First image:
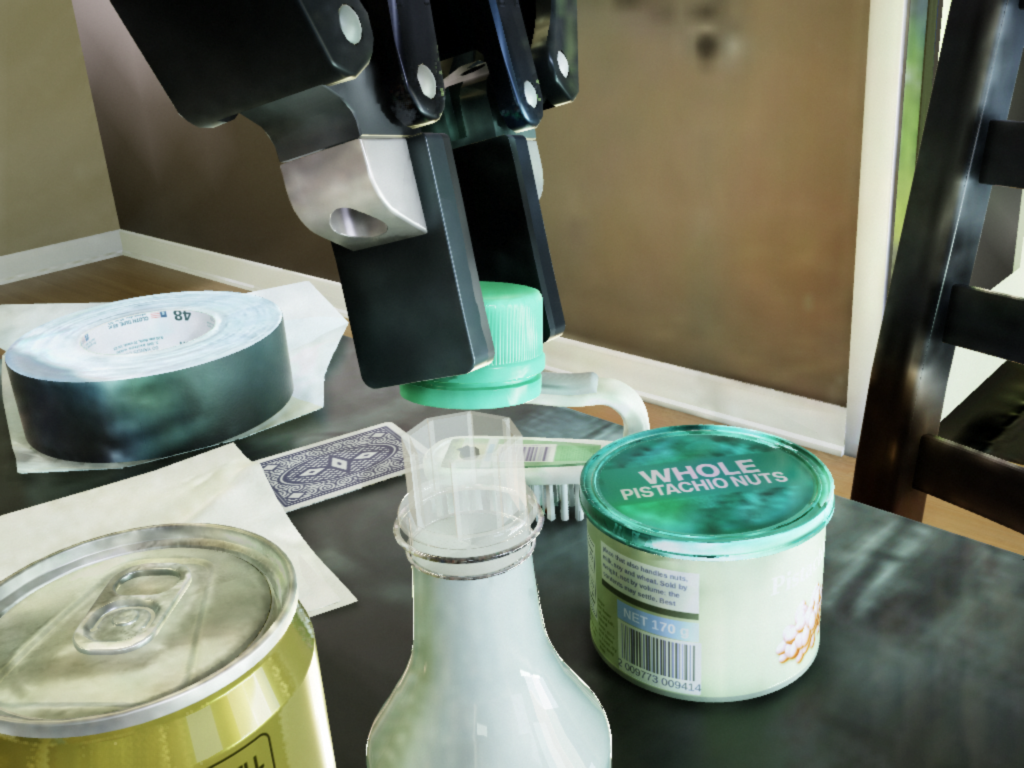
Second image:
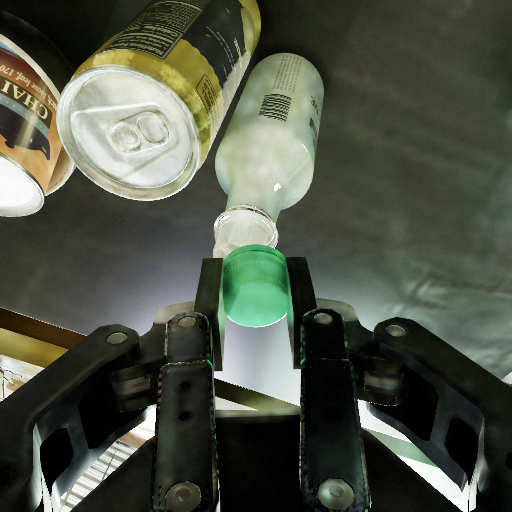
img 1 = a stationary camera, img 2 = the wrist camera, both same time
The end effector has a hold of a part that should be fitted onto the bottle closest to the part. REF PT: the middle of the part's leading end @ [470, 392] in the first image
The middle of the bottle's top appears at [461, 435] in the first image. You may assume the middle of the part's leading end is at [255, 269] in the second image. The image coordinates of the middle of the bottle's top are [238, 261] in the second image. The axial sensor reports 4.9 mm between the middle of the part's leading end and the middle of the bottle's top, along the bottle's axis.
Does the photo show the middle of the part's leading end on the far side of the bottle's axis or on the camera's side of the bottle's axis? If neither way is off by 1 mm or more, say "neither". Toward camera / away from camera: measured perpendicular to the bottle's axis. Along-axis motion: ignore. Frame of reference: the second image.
Camera's side
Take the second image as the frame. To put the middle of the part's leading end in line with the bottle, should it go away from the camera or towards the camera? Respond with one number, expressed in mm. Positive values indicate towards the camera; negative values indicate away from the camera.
-3.1
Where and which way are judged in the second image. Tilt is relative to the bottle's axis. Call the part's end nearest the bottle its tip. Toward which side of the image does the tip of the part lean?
Left
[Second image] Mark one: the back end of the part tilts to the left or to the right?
right
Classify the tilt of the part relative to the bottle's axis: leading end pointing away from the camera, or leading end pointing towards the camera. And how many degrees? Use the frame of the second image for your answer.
Away, 3°
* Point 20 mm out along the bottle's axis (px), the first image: [451, 326]
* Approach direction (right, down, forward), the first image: [0.06, 0.92, 0.38]
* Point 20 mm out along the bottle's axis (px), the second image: [227, 299]
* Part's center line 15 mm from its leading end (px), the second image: [255, 298]
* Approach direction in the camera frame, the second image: [0.16, -0.66, 0.73]
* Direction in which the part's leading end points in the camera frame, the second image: [-0.01, -0.66, 0.75]
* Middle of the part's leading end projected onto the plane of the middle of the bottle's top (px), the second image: [257, 260]
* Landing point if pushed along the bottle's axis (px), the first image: [472, 417]
